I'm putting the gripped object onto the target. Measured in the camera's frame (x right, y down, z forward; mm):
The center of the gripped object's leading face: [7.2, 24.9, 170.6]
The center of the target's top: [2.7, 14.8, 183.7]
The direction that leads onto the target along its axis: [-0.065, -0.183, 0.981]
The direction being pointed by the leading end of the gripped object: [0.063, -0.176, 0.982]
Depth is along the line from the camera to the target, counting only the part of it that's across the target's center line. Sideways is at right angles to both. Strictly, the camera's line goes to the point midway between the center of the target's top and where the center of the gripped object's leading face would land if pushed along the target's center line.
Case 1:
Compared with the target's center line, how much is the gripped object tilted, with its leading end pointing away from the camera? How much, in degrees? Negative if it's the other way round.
+3

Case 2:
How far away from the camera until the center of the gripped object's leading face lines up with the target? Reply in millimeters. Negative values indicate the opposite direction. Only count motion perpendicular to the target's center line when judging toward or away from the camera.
-8.3

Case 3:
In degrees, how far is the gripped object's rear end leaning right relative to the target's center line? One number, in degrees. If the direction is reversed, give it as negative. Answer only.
-7

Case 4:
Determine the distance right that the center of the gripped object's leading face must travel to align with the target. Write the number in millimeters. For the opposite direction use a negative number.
-1.1
